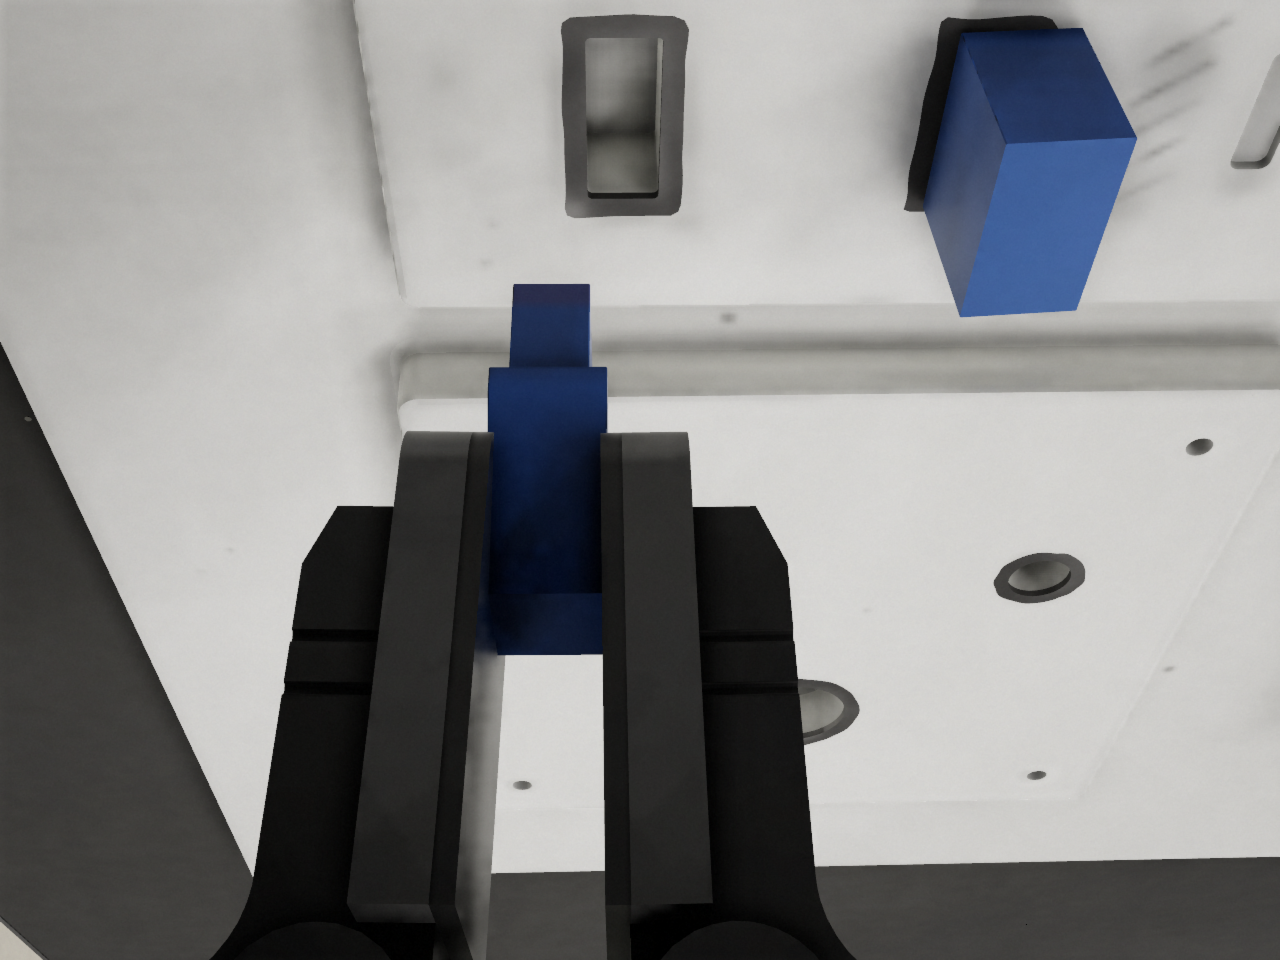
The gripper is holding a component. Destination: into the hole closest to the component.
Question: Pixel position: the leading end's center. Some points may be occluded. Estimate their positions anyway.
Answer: (555,355)

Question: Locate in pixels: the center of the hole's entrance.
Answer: (623,122)

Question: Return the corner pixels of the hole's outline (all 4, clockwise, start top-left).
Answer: (584,37), (664,37), (659,198), (586,199)

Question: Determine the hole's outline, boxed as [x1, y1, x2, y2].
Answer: [584, 37, 664, 199]

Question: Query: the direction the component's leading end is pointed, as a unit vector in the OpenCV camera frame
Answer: [-0.01, -0.82, 0.57]

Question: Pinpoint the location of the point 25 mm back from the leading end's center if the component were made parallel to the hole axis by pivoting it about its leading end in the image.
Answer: (553,594)

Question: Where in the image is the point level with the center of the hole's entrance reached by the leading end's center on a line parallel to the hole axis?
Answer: (558,143)

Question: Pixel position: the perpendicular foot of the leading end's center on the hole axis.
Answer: (631,334)

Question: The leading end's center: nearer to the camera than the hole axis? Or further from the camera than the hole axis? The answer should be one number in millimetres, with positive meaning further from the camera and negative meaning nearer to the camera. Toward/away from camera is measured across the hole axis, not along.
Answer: 3

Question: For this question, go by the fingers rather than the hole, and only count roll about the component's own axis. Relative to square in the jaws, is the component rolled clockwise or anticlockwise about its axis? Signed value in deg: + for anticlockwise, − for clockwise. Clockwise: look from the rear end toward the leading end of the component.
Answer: 0

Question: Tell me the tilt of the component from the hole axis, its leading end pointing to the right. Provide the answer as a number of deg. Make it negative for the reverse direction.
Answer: 1

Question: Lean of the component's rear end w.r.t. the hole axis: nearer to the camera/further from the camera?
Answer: further

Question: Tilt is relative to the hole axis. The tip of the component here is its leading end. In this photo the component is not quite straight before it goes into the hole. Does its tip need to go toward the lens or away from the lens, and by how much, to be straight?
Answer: Away from the lens, 4°

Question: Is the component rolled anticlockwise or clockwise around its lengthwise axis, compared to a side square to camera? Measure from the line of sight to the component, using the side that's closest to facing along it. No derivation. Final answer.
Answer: anticlockwise

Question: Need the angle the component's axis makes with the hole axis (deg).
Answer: 4 degrees
